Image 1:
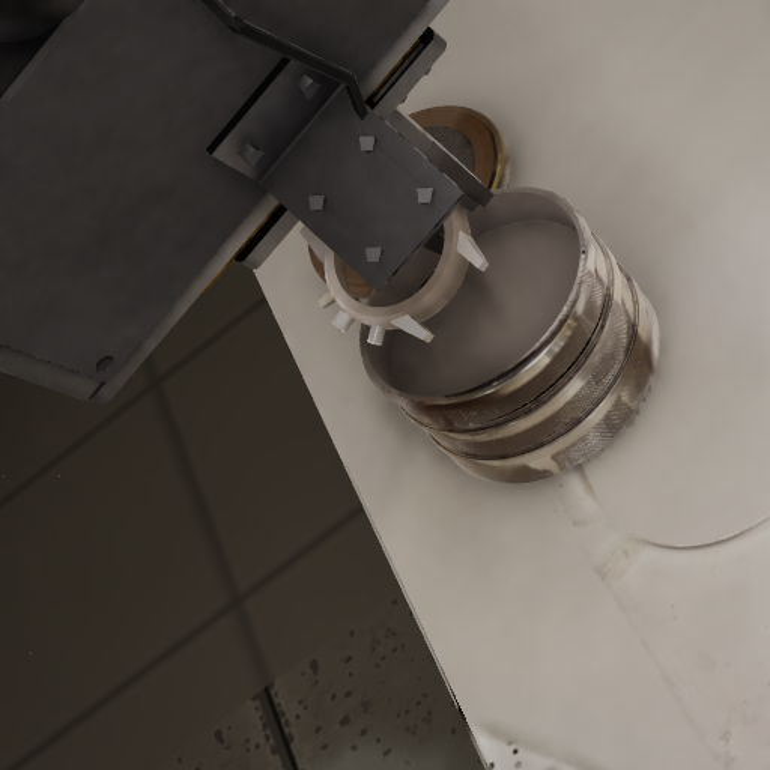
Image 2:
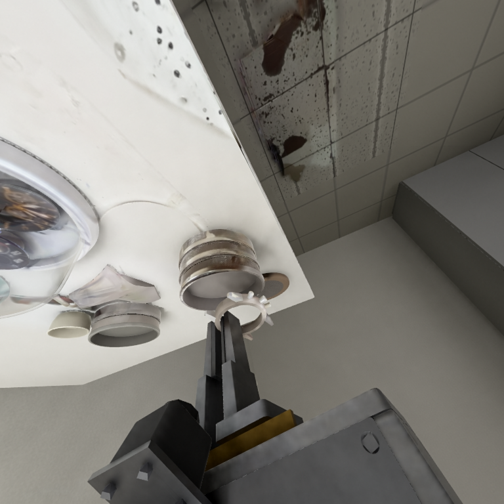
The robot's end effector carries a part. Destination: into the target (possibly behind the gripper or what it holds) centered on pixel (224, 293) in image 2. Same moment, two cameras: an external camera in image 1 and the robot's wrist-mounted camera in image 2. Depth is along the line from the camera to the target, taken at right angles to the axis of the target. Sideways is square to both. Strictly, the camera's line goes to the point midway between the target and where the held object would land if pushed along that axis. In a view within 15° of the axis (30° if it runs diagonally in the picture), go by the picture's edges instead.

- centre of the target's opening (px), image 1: [469, 291]
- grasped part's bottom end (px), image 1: [405, 256]
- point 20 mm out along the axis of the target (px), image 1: [429, 246]
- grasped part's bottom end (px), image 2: [239, 311]
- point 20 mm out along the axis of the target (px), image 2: [227, 317]
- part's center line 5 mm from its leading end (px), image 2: [240, 316]
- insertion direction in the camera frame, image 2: [-0.22, -0.78, 0.59]
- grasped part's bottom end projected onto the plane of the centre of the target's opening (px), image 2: [236, 293]
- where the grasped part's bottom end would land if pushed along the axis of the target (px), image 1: [437, 291]
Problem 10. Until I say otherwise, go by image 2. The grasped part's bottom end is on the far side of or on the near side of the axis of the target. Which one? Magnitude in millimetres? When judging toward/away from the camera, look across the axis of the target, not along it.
4 mm to the far side
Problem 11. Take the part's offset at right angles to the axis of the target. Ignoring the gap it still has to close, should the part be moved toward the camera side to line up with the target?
Yes
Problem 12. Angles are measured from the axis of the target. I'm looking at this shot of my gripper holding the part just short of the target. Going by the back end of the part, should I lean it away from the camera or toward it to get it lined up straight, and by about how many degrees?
Away from the camera, 20°
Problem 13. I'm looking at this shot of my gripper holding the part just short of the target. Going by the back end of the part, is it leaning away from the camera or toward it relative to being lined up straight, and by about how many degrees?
Toward the camera, 20°
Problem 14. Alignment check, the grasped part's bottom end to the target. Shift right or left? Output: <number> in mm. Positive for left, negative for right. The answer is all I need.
10
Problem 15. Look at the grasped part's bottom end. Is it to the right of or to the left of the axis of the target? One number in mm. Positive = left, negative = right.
-10
